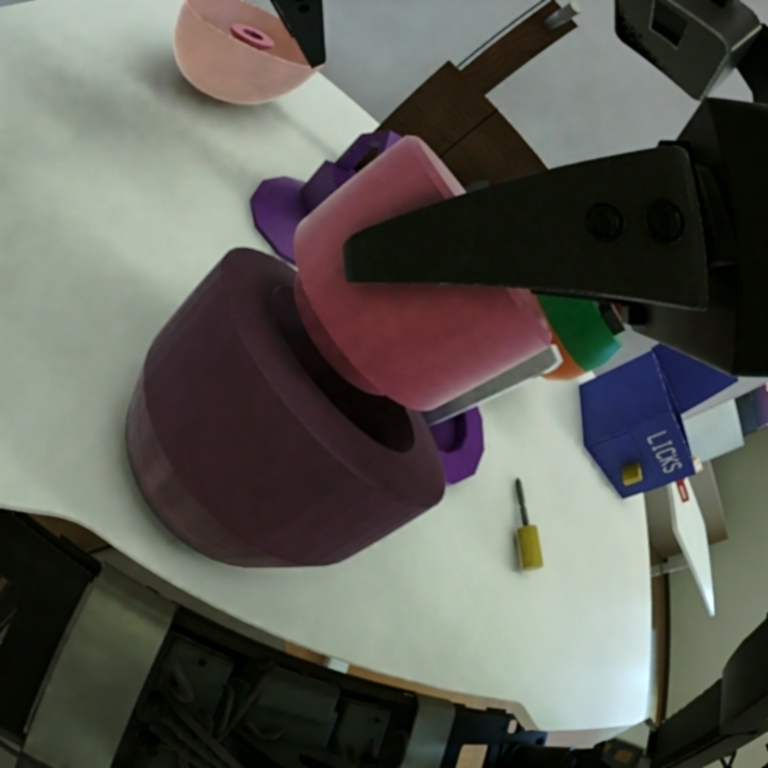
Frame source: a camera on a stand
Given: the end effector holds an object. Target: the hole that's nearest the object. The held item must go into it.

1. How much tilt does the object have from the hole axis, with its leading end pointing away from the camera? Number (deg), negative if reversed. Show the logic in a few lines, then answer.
If it were straight, the object would be seen about 78° from end-on
It's seen about 63° from end-on
Its tail end leans 78 - 63 = 15° closer to the camera, so its leading end points farther from the camera
Answer: 15
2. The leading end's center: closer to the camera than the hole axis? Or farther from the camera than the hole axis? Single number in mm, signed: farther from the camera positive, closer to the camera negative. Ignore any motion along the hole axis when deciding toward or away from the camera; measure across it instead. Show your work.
Leading end at [351, 326], hole at [348, 364]
Gap along the axis ≈ 11.3 mm
Pushed straight in, it lands at [327, 346]
Its miss has a component of 4.3 px closer to the camera
Scale that way ≈ 0.78 px/mm
Offset = 4.3 / 0.78 = 5.5 mm
Answer: -5.5
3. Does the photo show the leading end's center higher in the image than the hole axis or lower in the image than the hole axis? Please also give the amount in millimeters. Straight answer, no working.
9.8 mm higher
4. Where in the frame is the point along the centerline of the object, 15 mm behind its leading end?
[385, 302]
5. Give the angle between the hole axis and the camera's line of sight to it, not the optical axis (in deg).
74
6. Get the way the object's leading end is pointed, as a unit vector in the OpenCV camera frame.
[-0.77, 0.45, 0.46]
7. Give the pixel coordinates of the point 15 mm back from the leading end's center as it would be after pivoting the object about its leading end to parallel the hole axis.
[384, 298]
